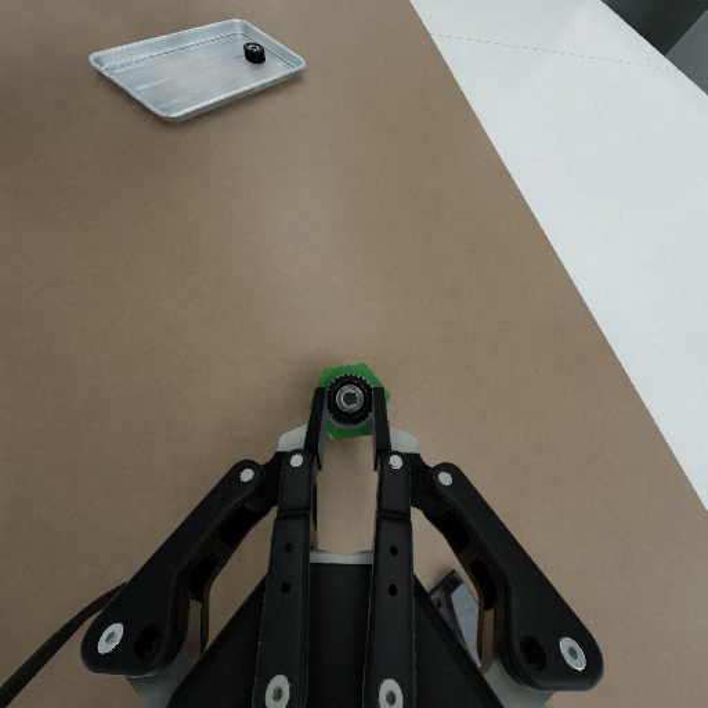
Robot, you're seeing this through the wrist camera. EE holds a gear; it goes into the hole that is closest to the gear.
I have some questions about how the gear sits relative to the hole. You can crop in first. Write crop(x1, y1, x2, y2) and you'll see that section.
crop(270, 320, 410, 460)
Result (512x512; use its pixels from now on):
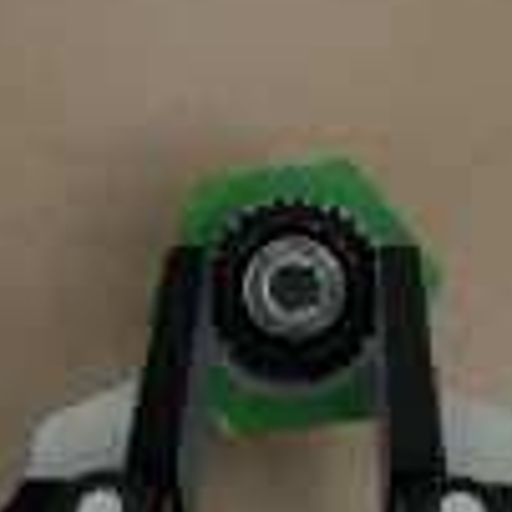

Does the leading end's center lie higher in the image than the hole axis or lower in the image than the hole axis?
higher
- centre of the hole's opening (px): (293, 296)
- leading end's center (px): (296, 281)
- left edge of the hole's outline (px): (200, 296)
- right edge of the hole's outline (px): (387, 296)
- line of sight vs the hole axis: 7°
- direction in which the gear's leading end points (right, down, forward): [0.02, 0.07, 1.00]

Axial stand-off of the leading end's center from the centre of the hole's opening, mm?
Can't tell exactly when looking along the axis: about 0 to 12 mm. A look from the side would settle it.
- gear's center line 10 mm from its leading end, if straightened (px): (294, 287)
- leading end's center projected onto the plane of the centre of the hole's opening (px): (296, 279)
